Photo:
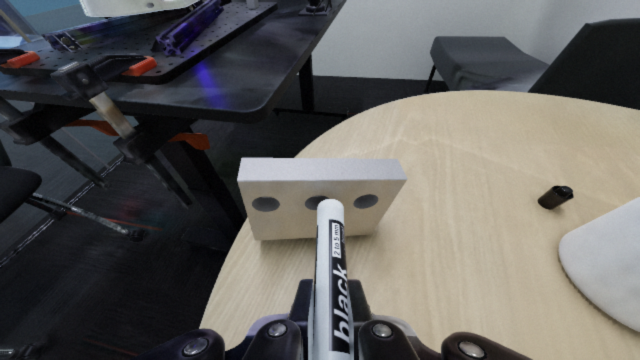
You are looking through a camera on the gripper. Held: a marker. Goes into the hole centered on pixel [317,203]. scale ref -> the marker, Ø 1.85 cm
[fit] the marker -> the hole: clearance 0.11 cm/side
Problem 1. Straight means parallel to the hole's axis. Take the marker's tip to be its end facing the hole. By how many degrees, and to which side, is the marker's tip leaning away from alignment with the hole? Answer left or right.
7 degrees, right
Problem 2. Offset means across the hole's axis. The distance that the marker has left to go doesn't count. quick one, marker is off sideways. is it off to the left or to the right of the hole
to the right
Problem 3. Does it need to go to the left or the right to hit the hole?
left
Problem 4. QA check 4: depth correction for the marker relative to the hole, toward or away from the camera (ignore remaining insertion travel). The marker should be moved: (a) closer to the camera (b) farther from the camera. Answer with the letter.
b
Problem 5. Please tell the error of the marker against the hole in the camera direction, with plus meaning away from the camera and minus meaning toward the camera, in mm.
-11.1 mm
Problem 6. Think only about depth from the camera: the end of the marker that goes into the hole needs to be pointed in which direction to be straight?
Toward the camera
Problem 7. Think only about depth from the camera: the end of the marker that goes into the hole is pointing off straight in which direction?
Away from the camera
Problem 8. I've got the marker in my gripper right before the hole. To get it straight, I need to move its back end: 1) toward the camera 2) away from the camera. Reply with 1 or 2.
2
